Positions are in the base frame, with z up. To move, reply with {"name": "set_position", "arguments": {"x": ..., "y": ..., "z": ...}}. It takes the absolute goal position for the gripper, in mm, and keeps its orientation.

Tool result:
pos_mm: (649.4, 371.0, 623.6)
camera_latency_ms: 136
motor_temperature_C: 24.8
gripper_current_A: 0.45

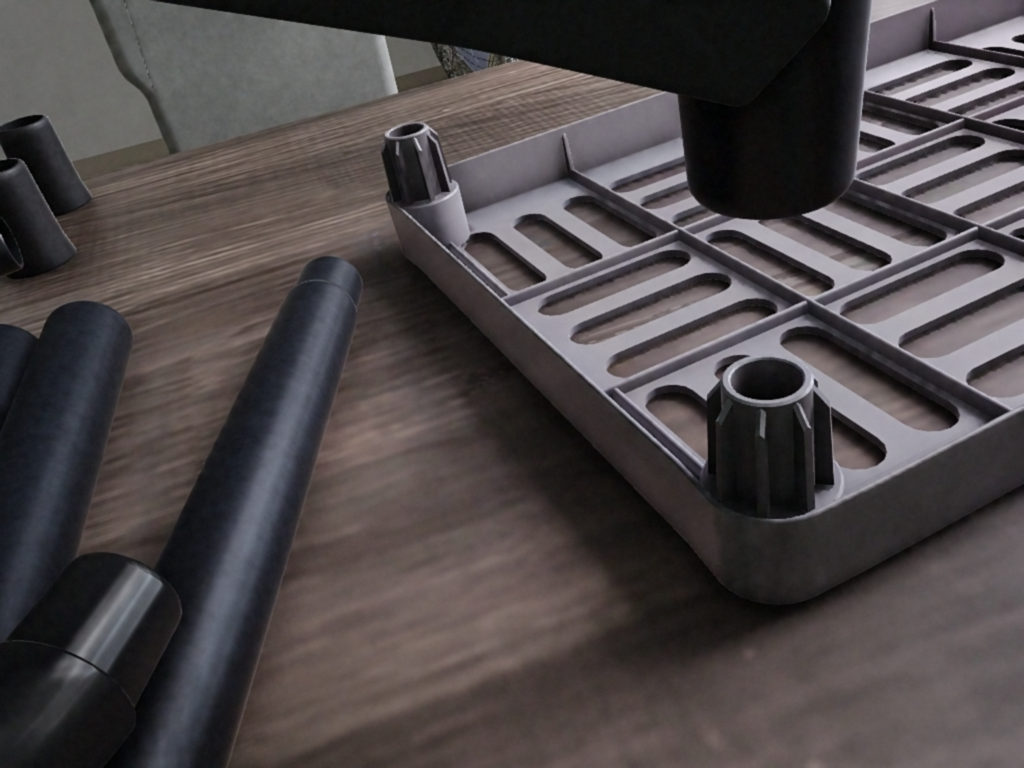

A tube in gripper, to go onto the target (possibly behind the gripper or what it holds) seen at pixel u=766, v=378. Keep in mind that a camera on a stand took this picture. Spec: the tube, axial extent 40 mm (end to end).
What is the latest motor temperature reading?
24.8 C
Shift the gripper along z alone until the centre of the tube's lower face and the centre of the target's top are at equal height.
{"name": "set_position", "arguments": {"x": 649.4, "y": 371.0, "z": 591.9}}
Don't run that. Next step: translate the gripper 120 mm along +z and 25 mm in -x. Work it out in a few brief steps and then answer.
Now at (649.4, 371.0, 623.6)
Move by (-25.0, 0.0, 120.0)
x: 649.4 - 25.0 = 624.4
y: 371.0 + 0.0 = 371.0
z: 623.6 + 120.0 = 743.6
Answer: {"name": "set_position", "arguments": {"x": 624.4, "y": 371.0, "z": 743.6}}
